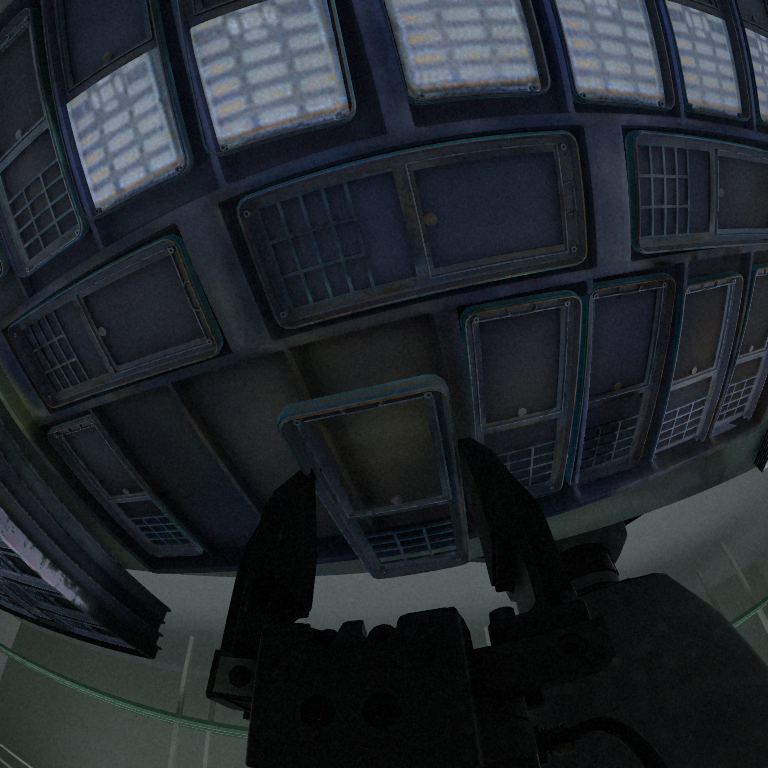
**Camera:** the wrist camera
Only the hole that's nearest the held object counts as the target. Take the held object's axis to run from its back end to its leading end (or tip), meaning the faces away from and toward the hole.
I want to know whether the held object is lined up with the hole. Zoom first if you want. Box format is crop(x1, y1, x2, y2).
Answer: crop(120, 270, 580, 730)
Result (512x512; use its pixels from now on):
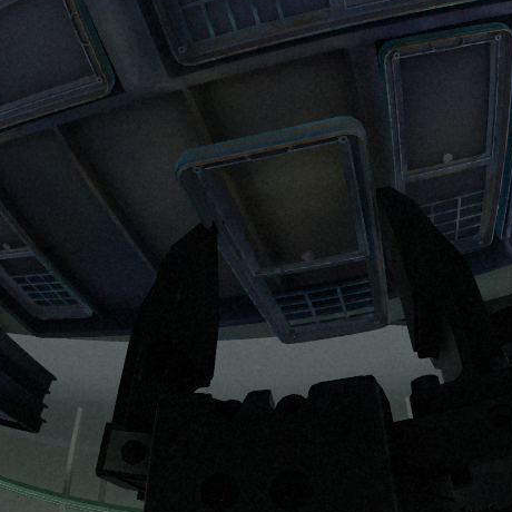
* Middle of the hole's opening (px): x=312, y=205
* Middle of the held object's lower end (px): x=309, y=257
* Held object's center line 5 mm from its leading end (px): x=310, y=268
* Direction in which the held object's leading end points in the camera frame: [-0.06, -0.61, 0.79]
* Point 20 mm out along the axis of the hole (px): x=316, y=238
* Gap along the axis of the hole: 32.3 mm
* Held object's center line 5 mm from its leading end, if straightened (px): x=310, y=267
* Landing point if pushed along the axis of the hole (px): x=303, y=201
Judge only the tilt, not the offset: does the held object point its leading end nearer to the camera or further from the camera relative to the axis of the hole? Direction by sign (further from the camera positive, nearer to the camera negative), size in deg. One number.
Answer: -5.1
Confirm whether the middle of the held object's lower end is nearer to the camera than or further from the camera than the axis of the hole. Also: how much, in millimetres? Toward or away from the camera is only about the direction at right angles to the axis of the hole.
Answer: Nearer, 3.1 mm
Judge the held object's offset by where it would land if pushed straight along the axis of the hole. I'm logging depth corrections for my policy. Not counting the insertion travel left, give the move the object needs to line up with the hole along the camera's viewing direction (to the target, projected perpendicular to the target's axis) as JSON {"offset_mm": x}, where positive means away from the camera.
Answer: {"offset_mm": 3.1}
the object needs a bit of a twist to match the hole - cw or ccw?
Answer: ccw
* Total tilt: 5.1 degrees
